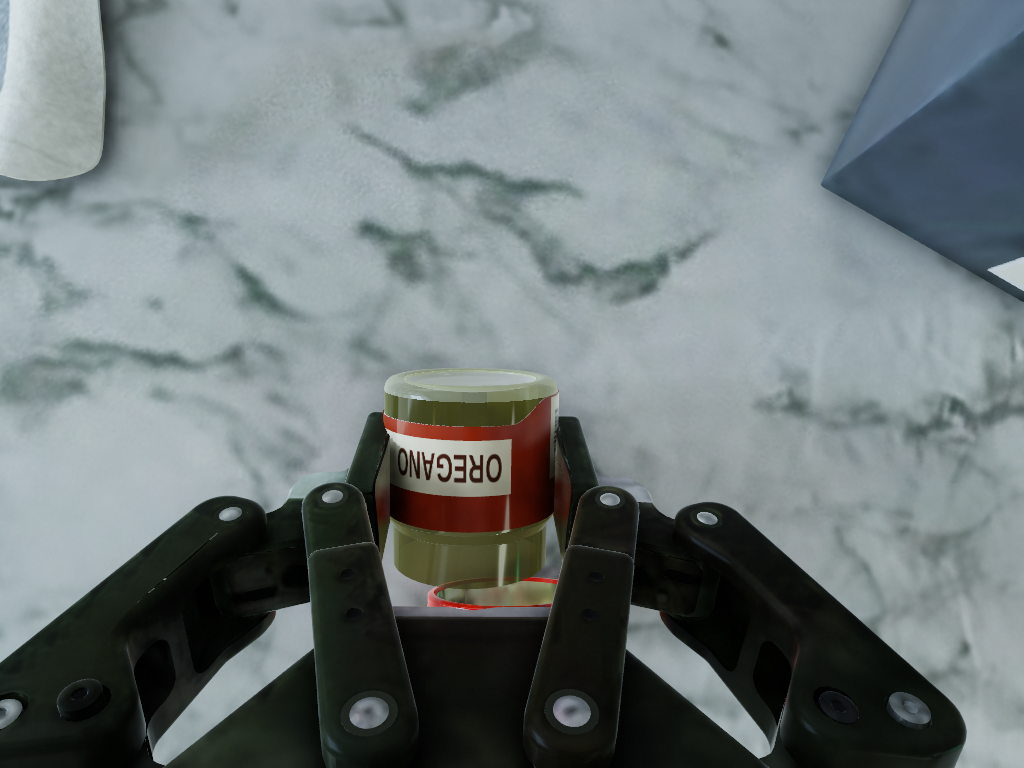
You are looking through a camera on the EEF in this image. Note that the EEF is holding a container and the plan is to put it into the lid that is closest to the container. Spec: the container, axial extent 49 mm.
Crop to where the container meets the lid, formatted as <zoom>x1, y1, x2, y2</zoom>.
<zoom>300, 270, 670, 640</zoom>
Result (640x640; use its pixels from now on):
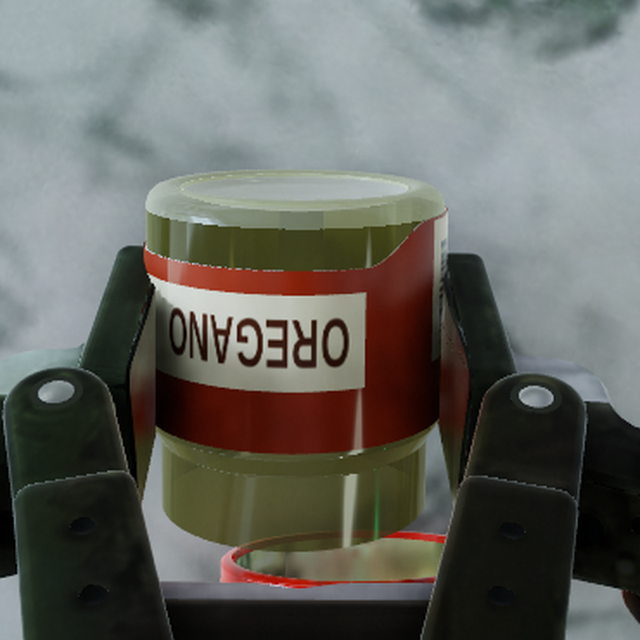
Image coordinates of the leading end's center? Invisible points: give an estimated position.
(294, 496)
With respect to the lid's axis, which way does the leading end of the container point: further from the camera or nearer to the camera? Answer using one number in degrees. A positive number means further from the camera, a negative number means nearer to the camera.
14
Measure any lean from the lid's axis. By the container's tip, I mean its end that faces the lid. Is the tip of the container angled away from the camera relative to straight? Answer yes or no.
yes
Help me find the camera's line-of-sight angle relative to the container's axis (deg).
68°
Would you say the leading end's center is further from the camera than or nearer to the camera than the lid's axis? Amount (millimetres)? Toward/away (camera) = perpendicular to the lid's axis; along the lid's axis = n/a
nearer, 5.3 mm
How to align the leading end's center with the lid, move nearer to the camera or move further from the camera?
further
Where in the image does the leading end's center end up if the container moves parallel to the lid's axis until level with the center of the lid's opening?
(294, 562)
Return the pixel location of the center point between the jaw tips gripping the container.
(296, 298)
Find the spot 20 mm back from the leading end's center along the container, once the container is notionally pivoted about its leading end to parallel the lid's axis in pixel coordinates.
(293, 365)
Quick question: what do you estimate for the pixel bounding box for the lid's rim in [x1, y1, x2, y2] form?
[231, 531, 489, 583]
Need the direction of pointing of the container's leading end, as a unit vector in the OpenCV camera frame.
[-0.01, 0.99, 0.14]
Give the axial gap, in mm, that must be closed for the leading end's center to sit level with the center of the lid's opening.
9.9 mm
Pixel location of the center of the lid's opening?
(360, 554)
